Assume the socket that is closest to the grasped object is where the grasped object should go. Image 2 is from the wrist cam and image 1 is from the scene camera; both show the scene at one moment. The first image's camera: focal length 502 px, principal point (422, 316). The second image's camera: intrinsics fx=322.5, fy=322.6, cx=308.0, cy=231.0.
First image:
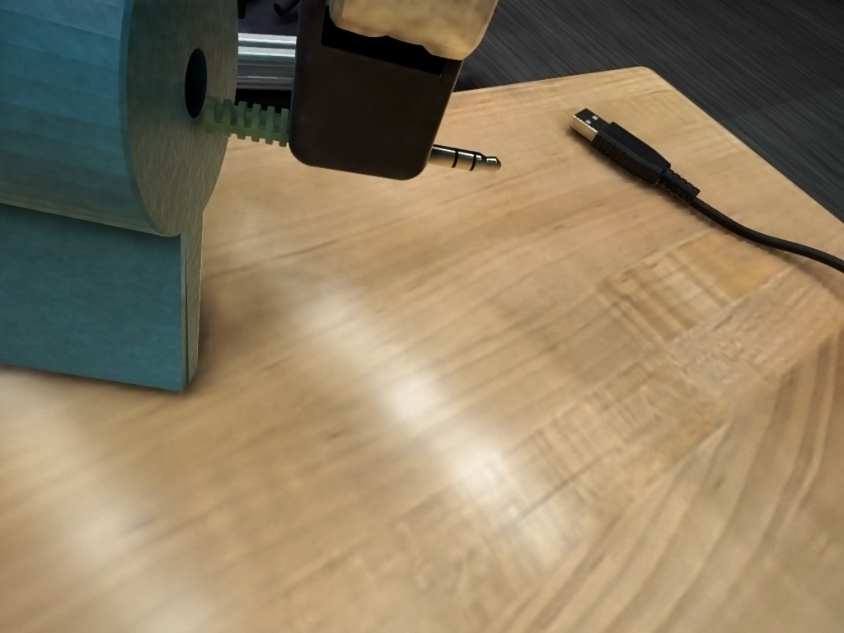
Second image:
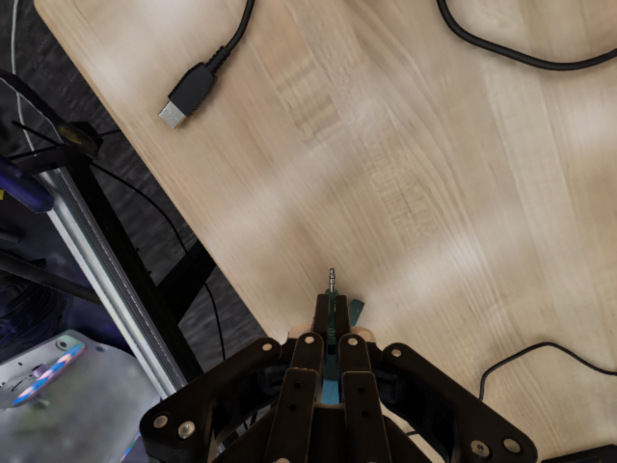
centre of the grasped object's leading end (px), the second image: (331, 341)
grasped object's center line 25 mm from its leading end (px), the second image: (331, 307)

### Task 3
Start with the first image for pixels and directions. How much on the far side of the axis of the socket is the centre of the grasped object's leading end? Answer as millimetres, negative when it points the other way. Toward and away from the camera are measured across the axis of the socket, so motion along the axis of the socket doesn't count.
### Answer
2

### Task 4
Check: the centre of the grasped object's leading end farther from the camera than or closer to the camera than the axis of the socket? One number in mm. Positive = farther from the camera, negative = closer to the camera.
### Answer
2
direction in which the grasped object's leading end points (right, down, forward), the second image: [0.01, 0.93, 0.37]

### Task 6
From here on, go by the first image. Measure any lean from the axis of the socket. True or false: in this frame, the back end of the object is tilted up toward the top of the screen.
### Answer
True

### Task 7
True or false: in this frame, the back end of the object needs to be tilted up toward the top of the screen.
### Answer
False
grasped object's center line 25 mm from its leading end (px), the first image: (362, 141)
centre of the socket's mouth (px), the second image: (329, 348)
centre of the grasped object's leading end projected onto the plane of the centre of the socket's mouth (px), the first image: (198, 112)
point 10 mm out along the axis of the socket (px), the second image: (332, 335)
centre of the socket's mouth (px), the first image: (196, 83)
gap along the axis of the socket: 1 mm

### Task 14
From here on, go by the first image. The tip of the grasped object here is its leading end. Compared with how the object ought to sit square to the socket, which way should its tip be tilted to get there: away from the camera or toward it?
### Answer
Away from the camera
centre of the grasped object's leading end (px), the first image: (206, 114)
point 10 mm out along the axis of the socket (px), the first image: (263, 100)
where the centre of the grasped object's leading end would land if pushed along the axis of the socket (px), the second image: (330, 343)
